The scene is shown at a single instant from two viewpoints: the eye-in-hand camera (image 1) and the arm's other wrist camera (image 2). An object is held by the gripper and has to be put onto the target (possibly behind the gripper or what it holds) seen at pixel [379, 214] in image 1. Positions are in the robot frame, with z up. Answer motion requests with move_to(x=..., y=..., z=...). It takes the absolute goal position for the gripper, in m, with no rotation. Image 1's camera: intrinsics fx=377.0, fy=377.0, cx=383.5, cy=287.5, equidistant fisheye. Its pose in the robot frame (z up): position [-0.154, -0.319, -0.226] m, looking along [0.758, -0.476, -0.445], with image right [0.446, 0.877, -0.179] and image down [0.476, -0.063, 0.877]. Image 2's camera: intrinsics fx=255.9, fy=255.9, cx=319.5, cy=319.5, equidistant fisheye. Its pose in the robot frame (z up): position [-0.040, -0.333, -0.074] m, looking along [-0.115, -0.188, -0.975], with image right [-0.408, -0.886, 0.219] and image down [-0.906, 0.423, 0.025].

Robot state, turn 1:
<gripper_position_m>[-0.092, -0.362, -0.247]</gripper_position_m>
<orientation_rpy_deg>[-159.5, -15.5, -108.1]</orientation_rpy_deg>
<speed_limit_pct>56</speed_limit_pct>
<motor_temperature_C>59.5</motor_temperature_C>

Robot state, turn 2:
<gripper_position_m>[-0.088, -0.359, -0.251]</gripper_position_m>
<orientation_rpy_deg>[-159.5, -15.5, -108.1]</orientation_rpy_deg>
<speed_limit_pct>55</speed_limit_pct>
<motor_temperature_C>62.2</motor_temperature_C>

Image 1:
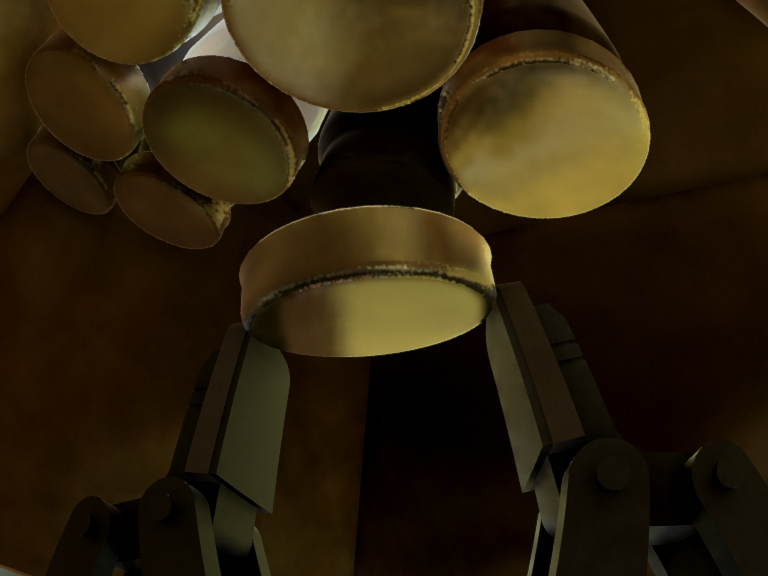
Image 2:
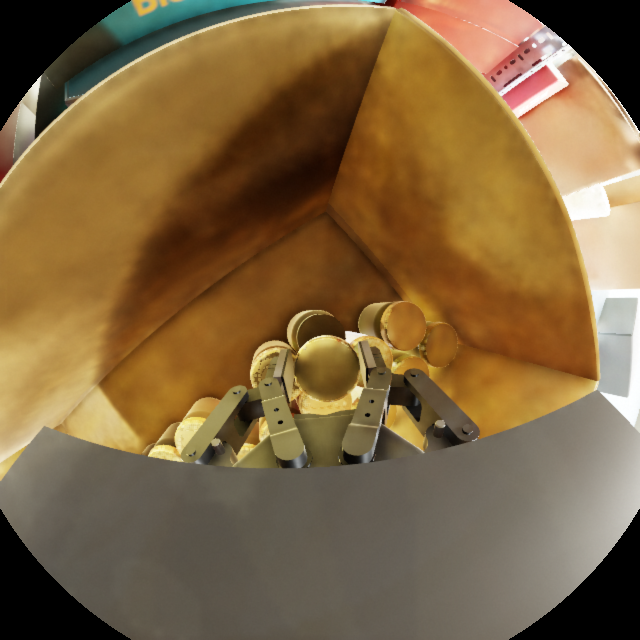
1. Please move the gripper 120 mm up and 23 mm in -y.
move_to(x=-0.088, y=-0.382, z=-0.131)

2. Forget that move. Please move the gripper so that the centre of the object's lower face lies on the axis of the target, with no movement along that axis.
move_to(x=-0.072, y=-0.371, z=-0.251)

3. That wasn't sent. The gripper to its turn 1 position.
move_to(x=-0.092, y=-0.362, z=-0.247)
